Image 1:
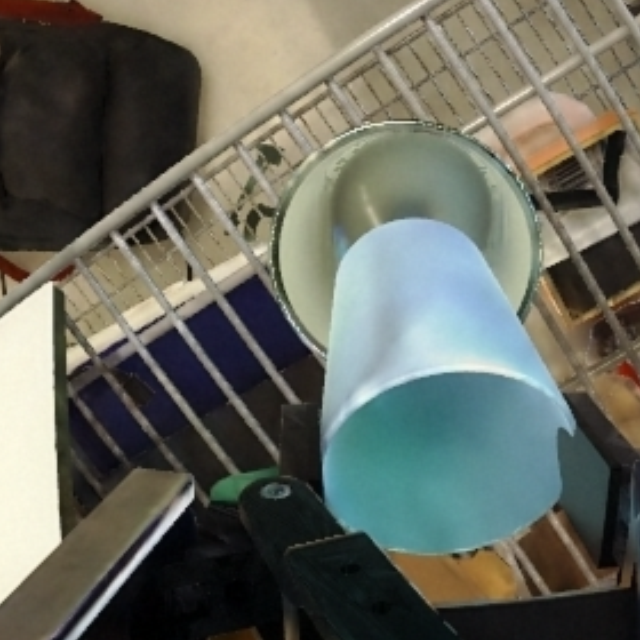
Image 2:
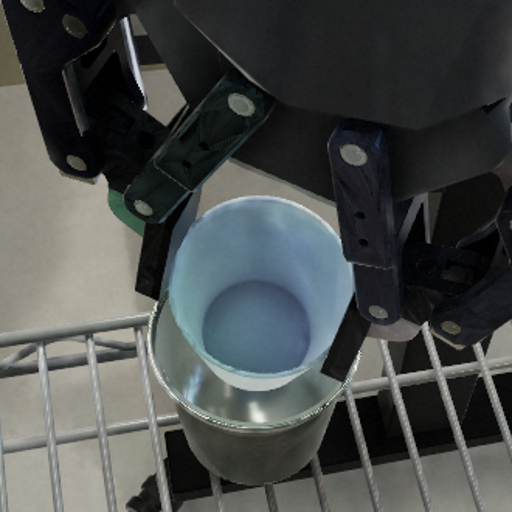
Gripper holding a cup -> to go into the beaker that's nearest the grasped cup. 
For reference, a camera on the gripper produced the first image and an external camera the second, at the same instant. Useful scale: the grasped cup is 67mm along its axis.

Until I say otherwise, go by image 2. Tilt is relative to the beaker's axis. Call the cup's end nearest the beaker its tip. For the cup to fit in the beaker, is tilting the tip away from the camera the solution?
No

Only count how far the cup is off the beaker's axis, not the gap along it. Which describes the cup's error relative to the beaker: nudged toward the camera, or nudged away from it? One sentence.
It's nudged toward the camera.

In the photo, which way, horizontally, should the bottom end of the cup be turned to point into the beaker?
Right
